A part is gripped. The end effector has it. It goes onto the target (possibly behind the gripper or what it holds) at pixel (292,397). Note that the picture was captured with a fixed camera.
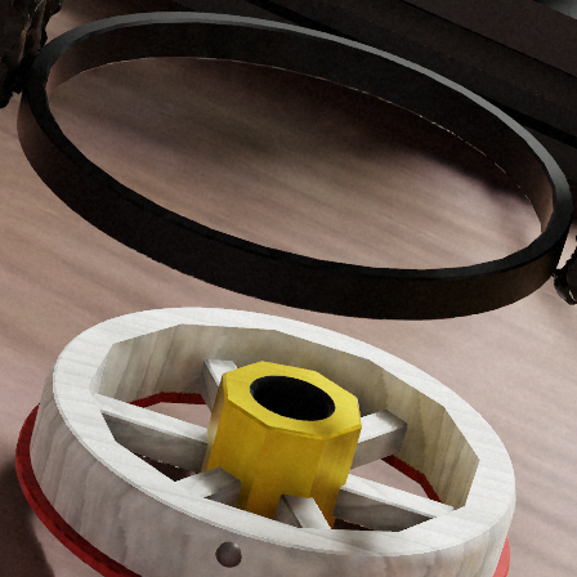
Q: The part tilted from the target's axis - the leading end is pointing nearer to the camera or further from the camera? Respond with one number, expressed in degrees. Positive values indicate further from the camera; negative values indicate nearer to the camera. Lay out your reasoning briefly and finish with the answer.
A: Leading end at (291, 177)
10 mm back along its center line: (309, 108)
If it were straight, that would be at (309, 107)
The difference has a component of 0.8 px nearer to the camera
At about 2.96 px/mm, that's 0.8 / 2.96 = 0.3 mm
Its rear end leans asin(0.3 / 10) = 2° that way, so its leading end points further from the camera
So: 2
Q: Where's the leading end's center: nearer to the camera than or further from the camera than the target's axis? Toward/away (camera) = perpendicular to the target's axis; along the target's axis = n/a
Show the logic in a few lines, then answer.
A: Leading end at (291, 177), target at (292, 397)
Gap along the axis ≈ 34.3 mm
Pushed straight on, it lands at (229, 406)
Its miss has a component of 25.3 px nearer to the camera
Scale that way ≈ 3.42 px/mm
Offset = 25.3 / 3.42 = 7.4 mm
So: Nearer
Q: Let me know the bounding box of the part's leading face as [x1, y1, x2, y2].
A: [18, 50, 561, 321]
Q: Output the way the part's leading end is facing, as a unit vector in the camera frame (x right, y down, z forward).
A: [-0.24, 0.86, 0.45]
